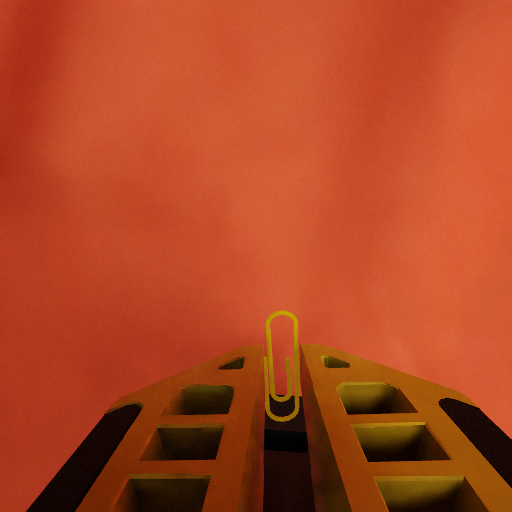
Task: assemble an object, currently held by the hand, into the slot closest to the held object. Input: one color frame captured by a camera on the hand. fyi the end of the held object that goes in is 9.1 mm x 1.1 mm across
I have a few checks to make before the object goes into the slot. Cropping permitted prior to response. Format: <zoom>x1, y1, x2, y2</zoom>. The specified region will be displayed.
<zoom>190, 320, 370, 500</zoom>
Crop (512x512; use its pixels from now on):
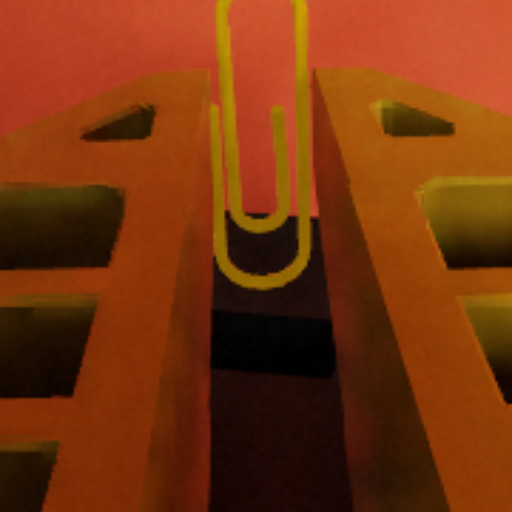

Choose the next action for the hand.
Swing the object's back end 8° toward the viewer, pivoting on its leading end. Twist it 9° clockwise, as seen from its back end. Move the object 2 mm away from the viewer. Then slide it straight in.

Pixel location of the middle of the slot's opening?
x=267, y=343

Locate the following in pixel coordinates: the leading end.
x=264, y=286

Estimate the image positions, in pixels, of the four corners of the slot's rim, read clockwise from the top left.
x=202, y=309, x=338, y=320, x=337, y=380, x=194, y=367

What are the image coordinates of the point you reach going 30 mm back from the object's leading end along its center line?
x=250, y=24

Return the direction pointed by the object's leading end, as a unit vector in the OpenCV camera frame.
[0.07, 0.91, 0.41]

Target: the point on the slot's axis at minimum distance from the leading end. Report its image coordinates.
x=263, y=268

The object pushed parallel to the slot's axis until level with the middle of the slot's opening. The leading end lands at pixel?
x=268, y=361

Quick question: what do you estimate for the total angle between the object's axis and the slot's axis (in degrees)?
8°
